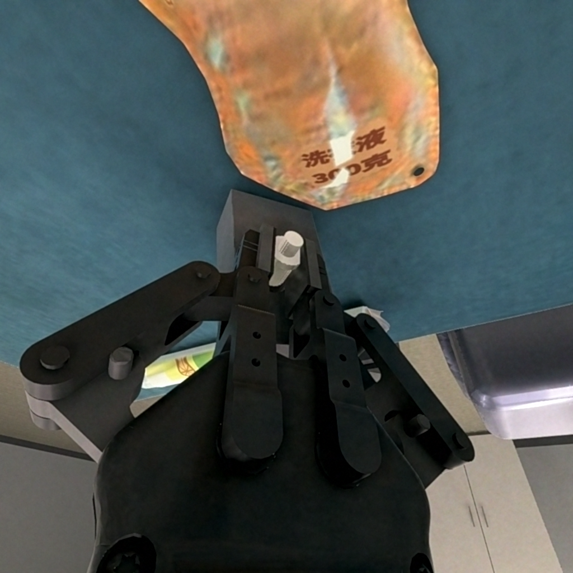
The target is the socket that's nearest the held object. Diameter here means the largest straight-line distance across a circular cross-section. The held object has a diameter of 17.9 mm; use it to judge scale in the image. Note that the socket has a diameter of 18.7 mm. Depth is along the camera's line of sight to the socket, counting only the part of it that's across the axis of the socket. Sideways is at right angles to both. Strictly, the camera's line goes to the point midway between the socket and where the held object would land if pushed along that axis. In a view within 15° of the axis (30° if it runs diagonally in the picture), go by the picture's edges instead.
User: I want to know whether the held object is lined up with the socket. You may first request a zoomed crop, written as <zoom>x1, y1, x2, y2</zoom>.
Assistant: <zoom>230, 220, 330, 320</zoom>
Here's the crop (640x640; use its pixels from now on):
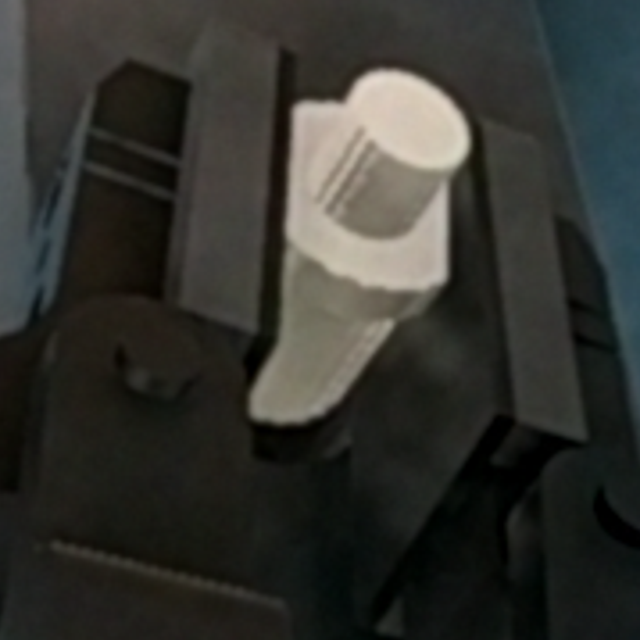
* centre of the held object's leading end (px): (259, 351)
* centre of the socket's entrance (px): (262, 369)
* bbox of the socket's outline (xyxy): [154, 278, 366, 465]
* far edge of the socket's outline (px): (305, 302)
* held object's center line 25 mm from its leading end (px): (393, 146)

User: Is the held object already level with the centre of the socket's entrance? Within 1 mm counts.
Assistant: no
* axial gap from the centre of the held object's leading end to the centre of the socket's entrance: 3 mm
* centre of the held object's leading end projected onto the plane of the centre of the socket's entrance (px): (244, 374)

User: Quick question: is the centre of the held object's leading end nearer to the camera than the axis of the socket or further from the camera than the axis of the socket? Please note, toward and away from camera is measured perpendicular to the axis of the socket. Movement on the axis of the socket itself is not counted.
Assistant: nearer

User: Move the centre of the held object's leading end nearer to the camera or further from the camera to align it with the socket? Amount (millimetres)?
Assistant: further, 2 mm
